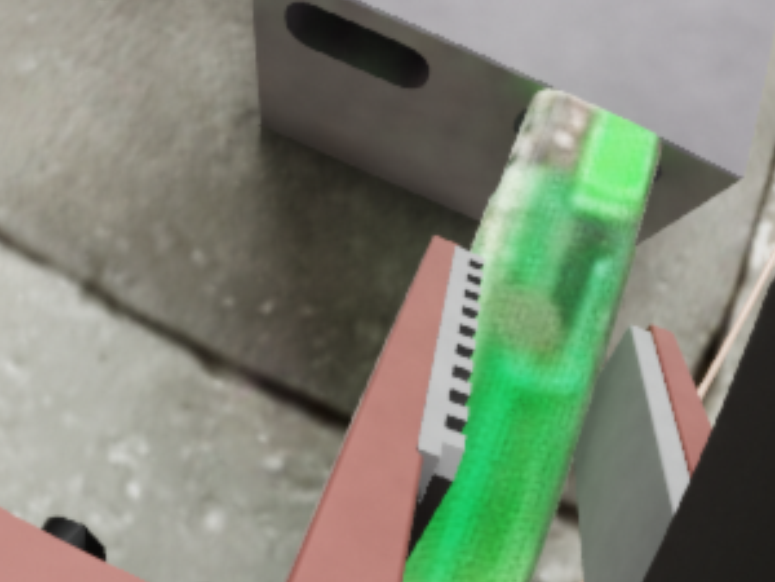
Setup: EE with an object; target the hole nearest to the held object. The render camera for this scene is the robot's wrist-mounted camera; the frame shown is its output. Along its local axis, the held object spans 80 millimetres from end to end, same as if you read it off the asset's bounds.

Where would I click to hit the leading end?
(596, 125)
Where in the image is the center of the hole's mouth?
(587, 149)
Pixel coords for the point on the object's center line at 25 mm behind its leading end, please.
(548, 270)
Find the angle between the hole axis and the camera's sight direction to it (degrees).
62
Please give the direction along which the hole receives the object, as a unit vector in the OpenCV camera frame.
[0.33, -0.86, 0.39]
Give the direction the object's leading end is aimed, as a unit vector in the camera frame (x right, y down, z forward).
[0.32, -0.87, 0.38]
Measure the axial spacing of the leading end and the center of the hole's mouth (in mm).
0.2
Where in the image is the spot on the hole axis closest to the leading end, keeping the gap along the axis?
(586, 151)
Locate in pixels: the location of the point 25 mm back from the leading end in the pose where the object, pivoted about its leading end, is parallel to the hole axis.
(547, 269)
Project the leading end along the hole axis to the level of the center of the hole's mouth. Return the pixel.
(596, 123)
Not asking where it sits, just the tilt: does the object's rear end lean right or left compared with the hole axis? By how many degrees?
1° right
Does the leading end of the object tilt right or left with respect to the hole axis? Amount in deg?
1° left
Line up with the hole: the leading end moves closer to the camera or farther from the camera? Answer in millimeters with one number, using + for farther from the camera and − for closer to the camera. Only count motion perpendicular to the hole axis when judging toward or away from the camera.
9.4
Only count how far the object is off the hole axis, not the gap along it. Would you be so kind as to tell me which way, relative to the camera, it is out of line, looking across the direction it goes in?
Toward the camera
